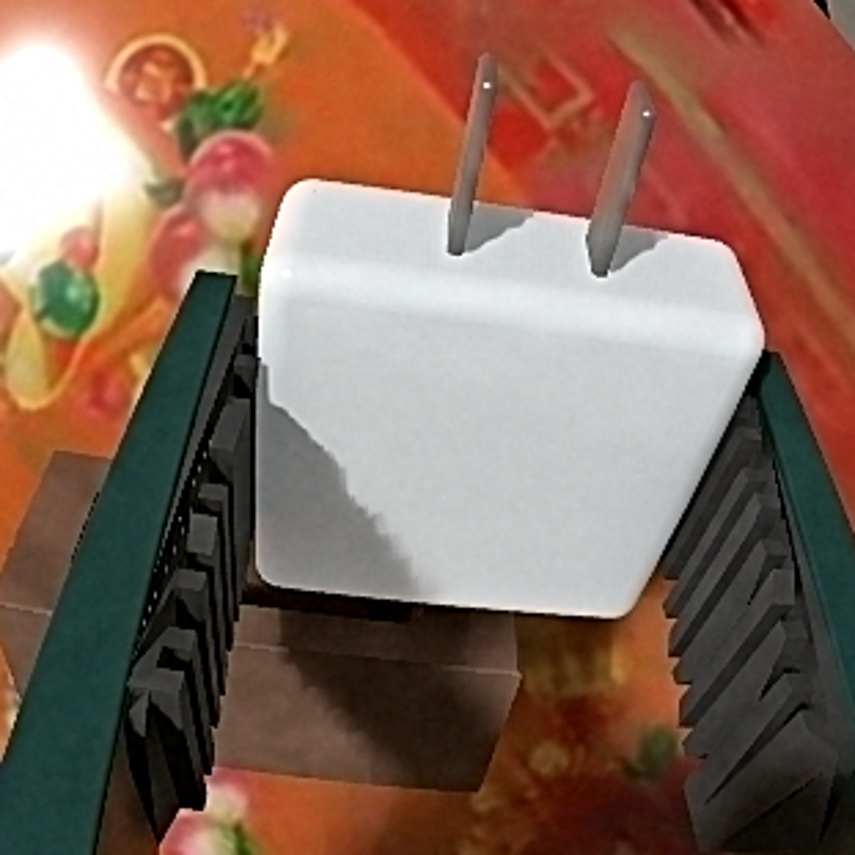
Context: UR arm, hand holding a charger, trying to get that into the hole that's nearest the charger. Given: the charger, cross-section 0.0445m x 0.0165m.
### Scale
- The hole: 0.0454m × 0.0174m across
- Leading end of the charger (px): (446, 559)
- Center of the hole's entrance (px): (251, 551)
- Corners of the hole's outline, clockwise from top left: (101, 480), (426, 524), (423, 625), (65, 575)
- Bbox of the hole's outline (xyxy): [65, 480, 426, 625]
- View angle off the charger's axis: 38°
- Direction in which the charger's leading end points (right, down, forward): [-0.19, 0.75, 0.64]
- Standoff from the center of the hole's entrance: 8 mm
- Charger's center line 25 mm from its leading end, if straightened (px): (482, 398)
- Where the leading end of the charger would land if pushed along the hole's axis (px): (437, 601)
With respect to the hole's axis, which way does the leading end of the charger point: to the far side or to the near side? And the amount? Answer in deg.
5° to the far side
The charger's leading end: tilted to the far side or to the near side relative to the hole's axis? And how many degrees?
5° to the far side
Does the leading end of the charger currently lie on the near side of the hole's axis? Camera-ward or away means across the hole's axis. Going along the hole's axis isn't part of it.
Yes
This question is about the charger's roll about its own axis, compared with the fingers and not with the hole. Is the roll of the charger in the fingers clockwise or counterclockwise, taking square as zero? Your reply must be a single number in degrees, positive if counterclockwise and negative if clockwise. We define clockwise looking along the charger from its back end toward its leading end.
0
